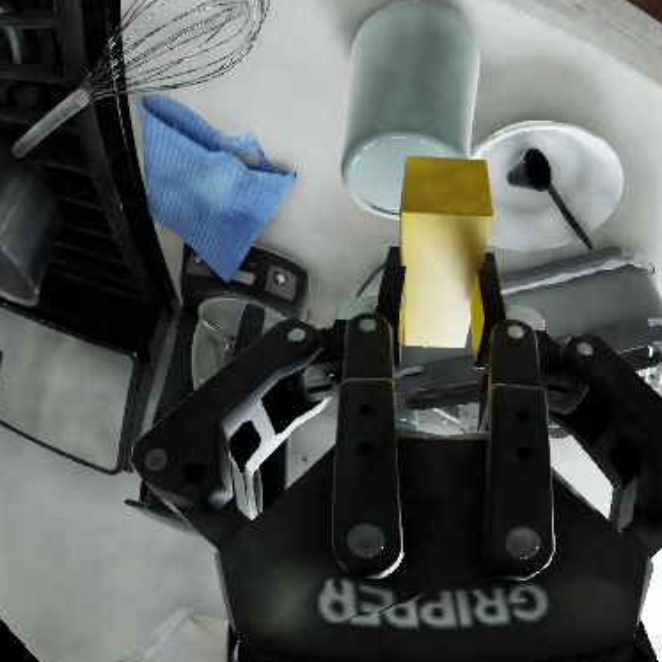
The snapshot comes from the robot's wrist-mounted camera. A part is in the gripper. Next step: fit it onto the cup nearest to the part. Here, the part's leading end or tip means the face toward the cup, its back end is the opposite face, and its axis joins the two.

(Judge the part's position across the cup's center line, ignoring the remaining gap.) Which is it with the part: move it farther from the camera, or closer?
Move it closer to the camera, 3 mm.
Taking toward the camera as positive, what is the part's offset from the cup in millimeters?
-3 mm
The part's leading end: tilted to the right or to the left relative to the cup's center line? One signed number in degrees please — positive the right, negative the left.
1
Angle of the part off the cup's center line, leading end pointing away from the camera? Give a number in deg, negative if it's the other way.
3
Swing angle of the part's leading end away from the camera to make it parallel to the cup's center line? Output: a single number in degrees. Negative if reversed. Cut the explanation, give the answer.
-3
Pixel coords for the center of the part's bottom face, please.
(439, 239)
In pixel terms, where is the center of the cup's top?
(403, 178)
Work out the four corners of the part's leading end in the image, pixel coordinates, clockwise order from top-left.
(405, 154), (487, 158), (462, 298), (406, 296)
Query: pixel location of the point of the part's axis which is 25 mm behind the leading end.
(439, 291)
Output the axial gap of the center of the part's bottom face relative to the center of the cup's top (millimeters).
32 mm
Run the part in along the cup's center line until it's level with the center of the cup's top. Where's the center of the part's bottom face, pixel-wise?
(439, 184)
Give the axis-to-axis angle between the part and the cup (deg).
3°
